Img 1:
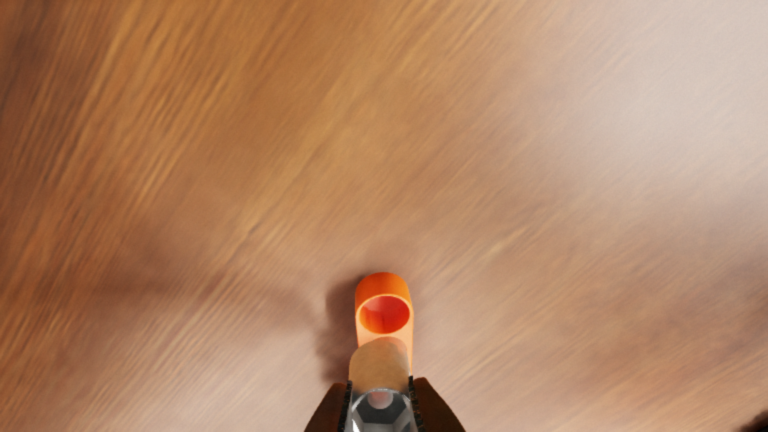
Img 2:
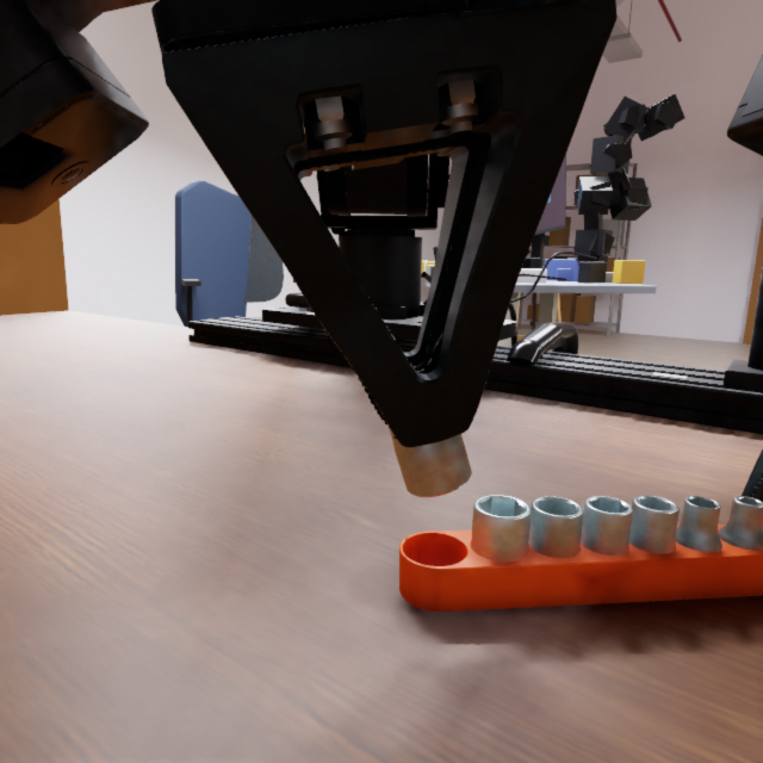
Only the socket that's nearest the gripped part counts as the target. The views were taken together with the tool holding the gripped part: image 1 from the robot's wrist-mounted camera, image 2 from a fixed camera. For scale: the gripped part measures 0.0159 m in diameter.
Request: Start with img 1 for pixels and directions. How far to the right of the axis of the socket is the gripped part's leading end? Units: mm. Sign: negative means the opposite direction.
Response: -3.2
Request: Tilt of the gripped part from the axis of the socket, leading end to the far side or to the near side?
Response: Far side
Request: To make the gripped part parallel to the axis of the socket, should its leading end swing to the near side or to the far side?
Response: Near side
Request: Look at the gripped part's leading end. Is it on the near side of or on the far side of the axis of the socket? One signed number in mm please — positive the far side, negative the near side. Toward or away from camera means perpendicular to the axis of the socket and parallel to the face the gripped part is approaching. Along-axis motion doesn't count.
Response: -0.3
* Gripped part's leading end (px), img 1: (378, 365)
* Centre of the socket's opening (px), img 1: (384, 315)
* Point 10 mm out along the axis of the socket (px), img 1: (387, 339)
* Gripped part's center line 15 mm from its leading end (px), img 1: (381, 401)
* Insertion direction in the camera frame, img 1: [-0.08, -0.49, 0.87]
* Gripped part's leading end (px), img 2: (439, 480)
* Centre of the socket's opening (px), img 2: (434, 548)
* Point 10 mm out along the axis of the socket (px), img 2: (436, 511)
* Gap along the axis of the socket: 19.3 mm
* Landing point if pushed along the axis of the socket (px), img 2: (436, 555)
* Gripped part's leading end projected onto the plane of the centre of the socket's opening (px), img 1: (374, 315)
